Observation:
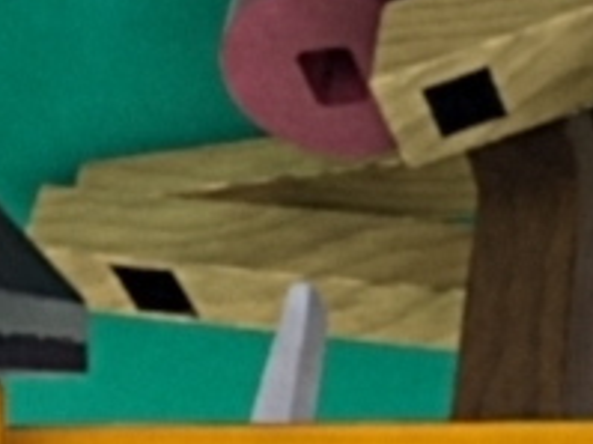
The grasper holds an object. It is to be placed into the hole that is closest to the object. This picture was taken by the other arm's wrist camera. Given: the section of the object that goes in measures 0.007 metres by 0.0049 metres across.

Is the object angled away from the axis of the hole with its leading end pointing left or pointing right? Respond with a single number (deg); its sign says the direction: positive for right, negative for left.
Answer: +1
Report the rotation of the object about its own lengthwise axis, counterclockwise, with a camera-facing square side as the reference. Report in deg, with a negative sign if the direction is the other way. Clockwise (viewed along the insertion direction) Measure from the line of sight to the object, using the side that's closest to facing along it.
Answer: +29
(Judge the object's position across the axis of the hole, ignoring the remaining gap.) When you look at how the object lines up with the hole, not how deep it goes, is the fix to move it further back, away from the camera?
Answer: No
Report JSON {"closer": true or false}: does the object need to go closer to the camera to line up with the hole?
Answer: {"closer": true}
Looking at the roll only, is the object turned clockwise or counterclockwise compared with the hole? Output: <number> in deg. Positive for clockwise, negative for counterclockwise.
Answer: 0
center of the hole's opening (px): (333, 77)
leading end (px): (310, 298)
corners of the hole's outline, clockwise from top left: (292, 52), (348, 44), (374, 100), (319, 108)
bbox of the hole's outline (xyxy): [292, 44, 374, 108]
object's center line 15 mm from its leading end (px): (290, 389)
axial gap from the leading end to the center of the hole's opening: 34.6 mm
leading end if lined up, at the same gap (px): (295, 264)
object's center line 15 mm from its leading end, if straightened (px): (293, 388)
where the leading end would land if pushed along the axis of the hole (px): (346, 111)
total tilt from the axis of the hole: 2°
